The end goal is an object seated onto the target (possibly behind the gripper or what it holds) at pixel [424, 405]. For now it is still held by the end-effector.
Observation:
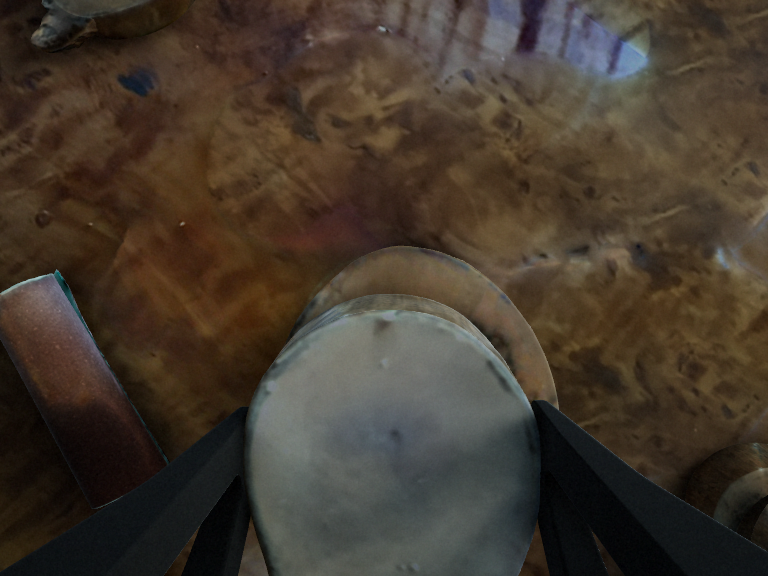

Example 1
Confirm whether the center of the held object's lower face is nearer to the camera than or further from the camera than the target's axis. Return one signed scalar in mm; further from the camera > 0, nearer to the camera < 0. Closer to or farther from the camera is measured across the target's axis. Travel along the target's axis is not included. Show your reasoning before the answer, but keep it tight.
Leading end at [383, 448], target at [424, 405]
Gap along the axis ≈ 3.9 mm
Pushed straight on, it lands at [382, 443]
Its miss has a component of 21.3 px further from the camera
Scale that way ≈ 3.93 px/mm
Offset = 21.3 / 3.93 = 5.4 mm
Final answer: 5.4

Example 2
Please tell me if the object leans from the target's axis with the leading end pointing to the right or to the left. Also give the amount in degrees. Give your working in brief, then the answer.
Leading end at [383, 448]
10 mm back along its center line: [382, 465]
If it were straight, that would be at [386, 463]
The difference has a component of 4.3 px to the left
At about 4.49 px/mm, that's 4.3 / 4.49 = 1.0 mm
Its tail end leans asin(1.0 / 10) = 6° that way, so its leading end points to the right
Final answer: 6 degrees right

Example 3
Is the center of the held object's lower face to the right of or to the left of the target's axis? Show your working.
Leading end at [383, 448], target at [424, 405]
Gap along the axis ≈ 3.9 mm
Pushed straight on, it lands at [382, 443]
Its miss has a component of 51.7 px to the left
Scale that way ≈ 3.98 px/mm
Offset = 51.7 / 3.98 = 13.0 mm
Final answer: Left

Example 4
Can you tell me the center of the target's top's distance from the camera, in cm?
13.1 cm

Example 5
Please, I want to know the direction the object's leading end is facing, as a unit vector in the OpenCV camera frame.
[0.03, -0.04, 1.00]

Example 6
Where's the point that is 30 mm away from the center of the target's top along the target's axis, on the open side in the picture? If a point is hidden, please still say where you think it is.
[446, 444]

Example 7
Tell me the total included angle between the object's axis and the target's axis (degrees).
6
